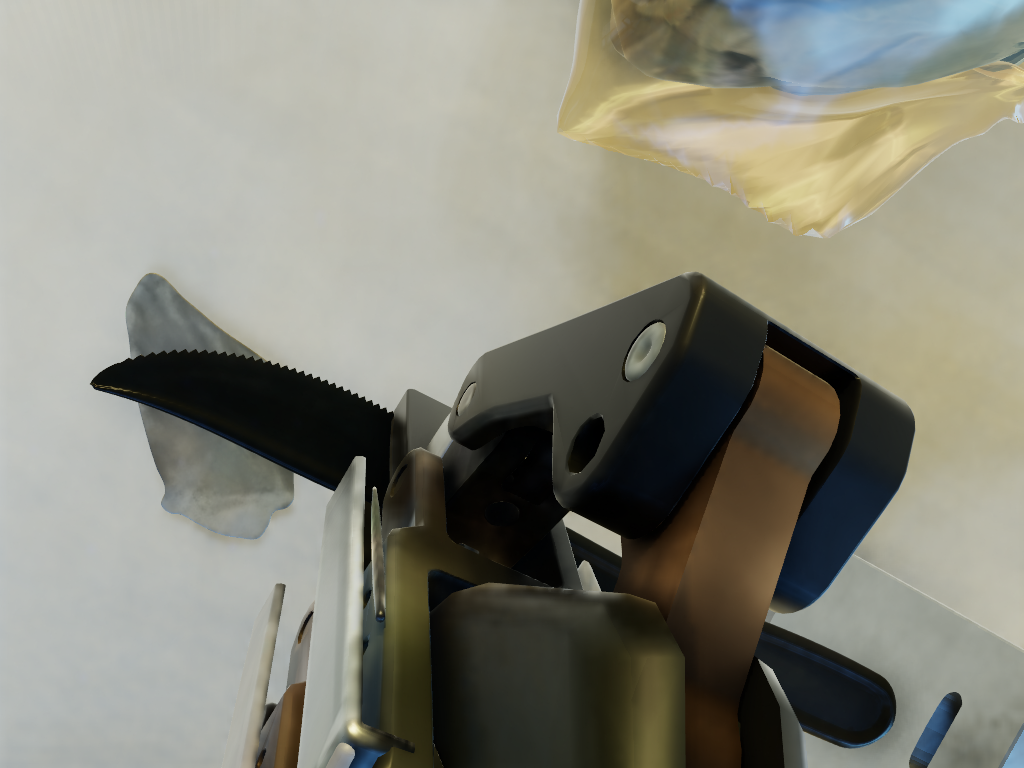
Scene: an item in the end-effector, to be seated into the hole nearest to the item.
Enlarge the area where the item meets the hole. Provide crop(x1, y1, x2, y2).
crop(730, 478, 1020, 768)
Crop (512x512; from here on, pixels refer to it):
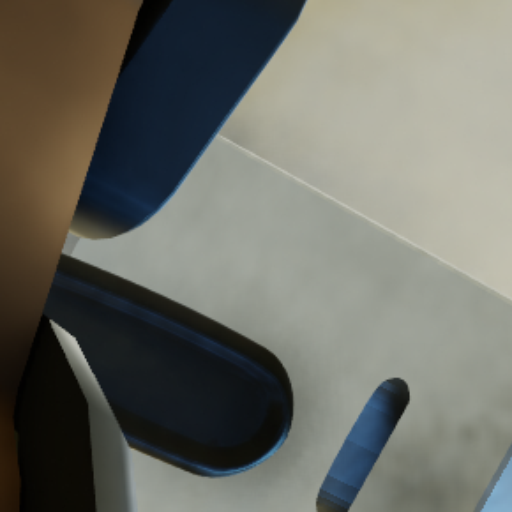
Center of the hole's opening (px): [360, 450]
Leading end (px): [280, 434]
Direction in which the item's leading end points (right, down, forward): [0.85, 0.46, 0.25]
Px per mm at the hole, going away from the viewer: 6.4
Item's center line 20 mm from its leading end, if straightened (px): [168, 380]
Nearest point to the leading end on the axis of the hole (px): [314, 428]
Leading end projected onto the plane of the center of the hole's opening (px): [325, 456]
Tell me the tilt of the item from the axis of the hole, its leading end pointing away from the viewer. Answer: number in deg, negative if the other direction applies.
-1
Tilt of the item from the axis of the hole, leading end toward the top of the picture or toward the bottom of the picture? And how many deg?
1 deg down
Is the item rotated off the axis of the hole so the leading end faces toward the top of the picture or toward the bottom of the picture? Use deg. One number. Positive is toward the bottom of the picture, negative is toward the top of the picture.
1
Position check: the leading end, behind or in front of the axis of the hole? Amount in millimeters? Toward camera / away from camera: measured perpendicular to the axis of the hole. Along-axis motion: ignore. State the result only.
4.9 mm behind
